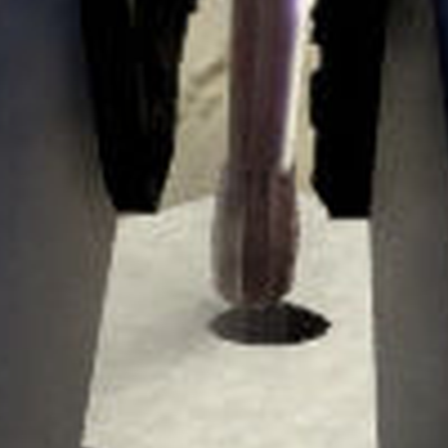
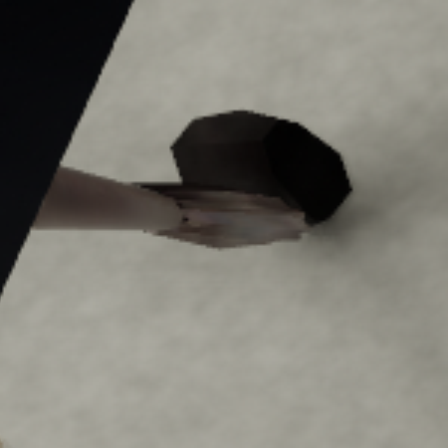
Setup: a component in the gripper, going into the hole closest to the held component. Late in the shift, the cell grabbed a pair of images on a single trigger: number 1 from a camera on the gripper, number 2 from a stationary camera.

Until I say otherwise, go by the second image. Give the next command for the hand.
Swing the component's tail end 3° toward the bottom of the picture, pivoting on its leading end. Shift the component 2.5 mm toward the top of the picture. Then guide it straight in.
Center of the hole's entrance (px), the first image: (269, 323)
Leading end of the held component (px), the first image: (253, 302)
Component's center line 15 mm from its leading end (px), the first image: (253, 179)
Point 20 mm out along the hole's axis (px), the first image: (270, 149)
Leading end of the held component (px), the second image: (268, 216)
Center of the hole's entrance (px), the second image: (259, 175)
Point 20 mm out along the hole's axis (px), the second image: (113, 187)
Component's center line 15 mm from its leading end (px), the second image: (161, 213)
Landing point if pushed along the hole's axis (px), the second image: (275, 216)
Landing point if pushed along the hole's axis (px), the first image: (253, 310)
